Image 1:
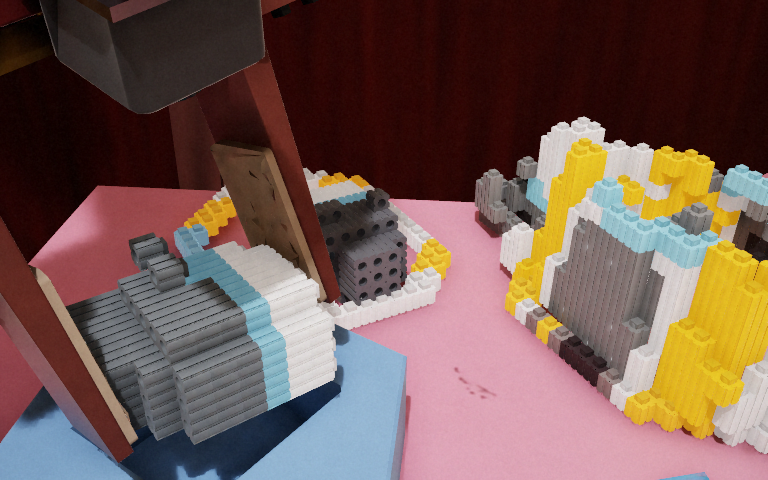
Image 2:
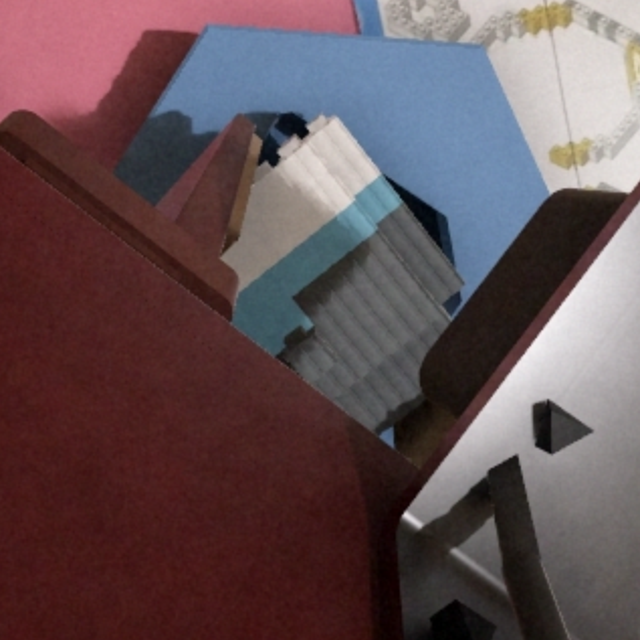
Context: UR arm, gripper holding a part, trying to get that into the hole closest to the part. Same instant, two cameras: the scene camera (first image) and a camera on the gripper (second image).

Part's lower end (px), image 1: (208, 372)
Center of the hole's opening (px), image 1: (212, 407)
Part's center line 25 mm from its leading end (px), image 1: (193, 281)
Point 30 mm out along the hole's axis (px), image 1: (198, 300)
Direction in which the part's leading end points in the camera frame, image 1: [0.02, 0.86, 0.50]
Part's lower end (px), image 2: (321, 282)
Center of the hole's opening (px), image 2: (330, 271)
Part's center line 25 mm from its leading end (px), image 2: (324, 313)
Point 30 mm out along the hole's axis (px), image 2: (333, 302)
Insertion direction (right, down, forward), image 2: [-0.05, -0.17, 0.99]
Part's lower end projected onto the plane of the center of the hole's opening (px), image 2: (320, 274)
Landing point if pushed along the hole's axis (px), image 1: (212, 402)

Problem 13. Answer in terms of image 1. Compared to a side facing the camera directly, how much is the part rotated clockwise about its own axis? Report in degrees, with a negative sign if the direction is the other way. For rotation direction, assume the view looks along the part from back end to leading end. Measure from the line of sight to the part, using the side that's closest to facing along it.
-19

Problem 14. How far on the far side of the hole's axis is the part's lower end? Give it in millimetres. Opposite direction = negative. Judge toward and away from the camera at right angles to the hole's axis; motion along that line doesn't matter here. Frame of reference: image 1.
2

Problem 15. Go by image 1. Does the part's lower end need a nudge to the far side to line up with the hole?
No

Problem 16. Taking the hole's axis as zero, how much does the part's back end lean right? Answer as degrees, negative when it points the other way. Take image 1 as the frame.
-1

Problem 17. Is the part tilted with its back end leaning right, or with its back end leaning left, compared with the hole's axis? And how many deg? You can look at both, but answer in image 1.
Left, 1 deg

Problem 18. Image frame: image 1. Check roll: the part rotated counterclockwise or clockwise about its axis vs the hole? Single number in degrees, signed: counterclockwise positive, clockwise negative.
-18

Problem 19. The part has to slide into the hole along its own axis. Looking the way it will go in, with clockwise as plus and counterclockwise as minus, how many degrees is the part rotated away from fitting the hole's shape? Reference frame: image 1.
+18°

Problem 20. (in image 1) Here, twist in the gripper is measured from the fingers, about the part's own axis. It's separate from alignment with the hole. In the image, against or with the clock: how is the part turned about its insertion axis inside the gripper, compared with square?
with the clock

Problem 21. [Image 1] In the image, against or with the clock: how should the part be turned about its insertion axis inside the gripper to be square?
against the clock

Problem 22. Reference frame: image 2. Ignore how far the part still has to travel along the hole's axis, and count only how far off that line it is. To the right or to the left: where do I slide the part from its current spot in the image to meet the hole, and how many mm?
To the right, 2 mm

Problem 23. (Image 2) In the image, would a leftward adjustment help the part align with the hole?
No
